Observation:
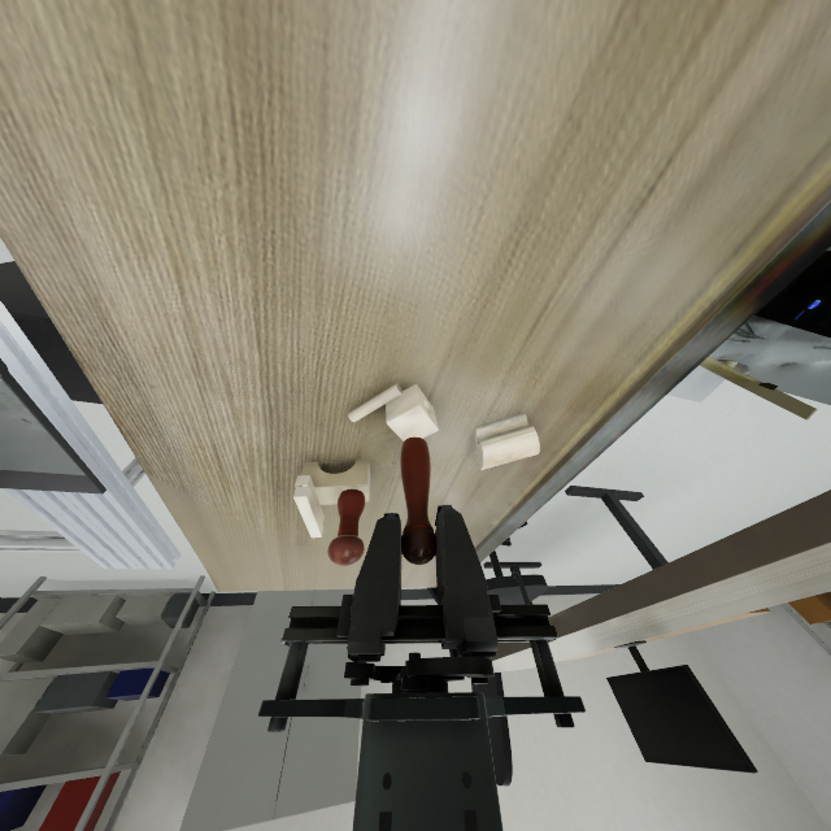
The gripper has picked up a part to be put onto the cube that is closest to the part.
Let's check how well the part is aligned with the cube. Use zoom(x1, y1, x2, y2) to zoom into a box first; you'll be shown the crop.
zoom(330, 360, 510, 540)
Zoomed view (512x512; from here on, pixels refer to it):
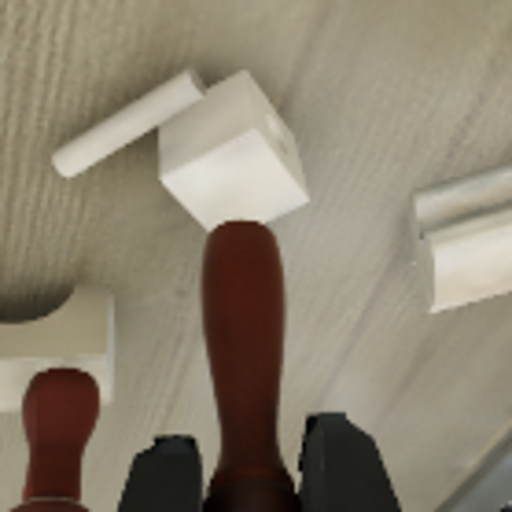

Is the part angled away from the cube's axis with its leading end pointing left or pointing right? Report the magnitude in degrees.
3.5° right

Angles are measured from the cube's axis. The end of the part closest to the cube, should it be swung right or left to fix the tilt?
It should be swung left.

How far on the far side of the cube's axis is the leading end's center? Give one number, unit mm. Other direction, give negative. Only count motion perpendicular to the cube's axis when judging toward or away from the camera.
-3

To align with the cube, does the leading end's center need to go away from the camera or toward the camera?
Away
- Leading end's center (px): (240, 242)
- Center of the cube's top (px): (236, 192)
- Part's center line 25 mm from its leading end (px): (244, 332)
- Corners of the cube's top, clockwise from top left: (158, 180), (256, 130), (311, 203), (219, 246)
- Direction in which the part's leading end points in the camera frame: [-0.03, -0.66, 0.75]
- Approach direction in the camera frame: [-0.09, -0.64, 0.76]
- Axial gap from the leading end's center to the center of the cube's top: 21 mm
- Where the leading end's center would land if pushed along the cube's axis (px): (233, 184)
